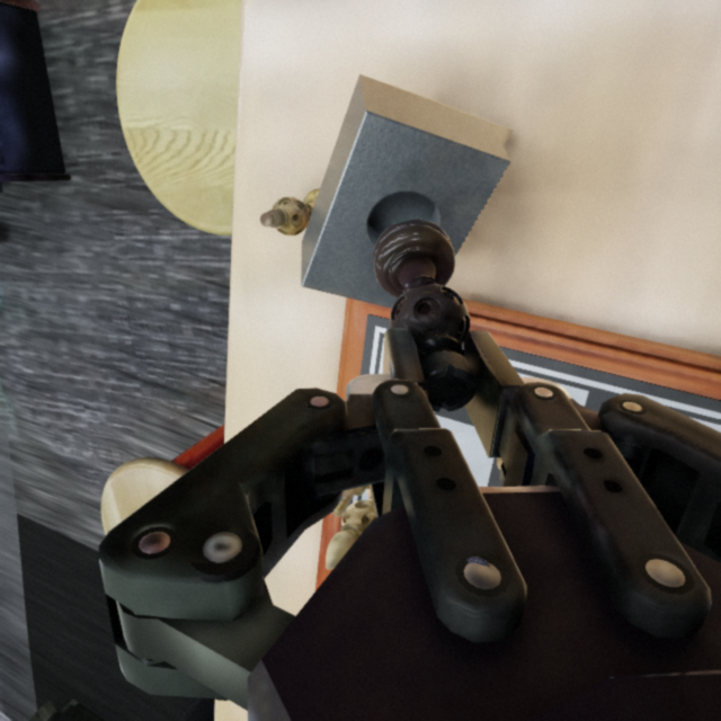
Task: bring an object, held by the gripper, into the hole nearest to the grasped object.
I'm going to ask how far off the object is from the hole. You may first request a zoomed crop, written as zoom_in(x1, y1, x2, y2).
zoom_in(270, 90, 670, 490)
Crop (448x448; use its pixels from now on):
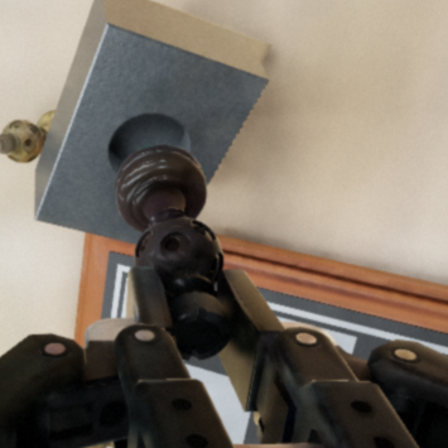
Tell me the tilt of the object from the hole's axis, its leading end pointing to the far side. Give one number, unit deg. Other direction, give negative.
6
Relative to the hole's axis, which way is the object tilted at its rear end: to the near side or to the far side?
Near side
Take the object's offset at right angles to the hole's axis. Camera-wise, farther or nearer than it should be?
Nearer
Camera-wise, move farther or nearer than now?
Farther
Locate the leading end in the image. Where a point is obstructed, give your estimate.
[158, 182]
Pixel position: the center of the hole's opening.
[149, 150]
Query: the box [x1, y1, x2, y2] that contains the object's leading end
[114, 142, 202, 219]
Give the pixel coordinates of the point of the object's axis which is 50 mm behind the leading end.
[180, 270]
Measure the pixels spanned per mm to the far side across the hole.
2.3
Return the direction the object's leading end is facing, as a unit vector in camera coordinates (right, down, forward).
[-0.05, -0.64, 0.76]
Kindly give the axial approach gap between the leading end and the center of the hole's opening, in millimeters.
27 mm
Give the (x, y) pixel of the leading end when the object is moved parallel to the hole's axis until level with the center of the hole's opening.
[148, 140]
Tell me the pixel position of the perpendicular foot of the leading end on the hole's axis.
[158, 193]
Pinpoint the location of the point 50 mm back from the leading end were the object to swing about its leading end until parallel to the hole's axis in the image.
[180, 285]
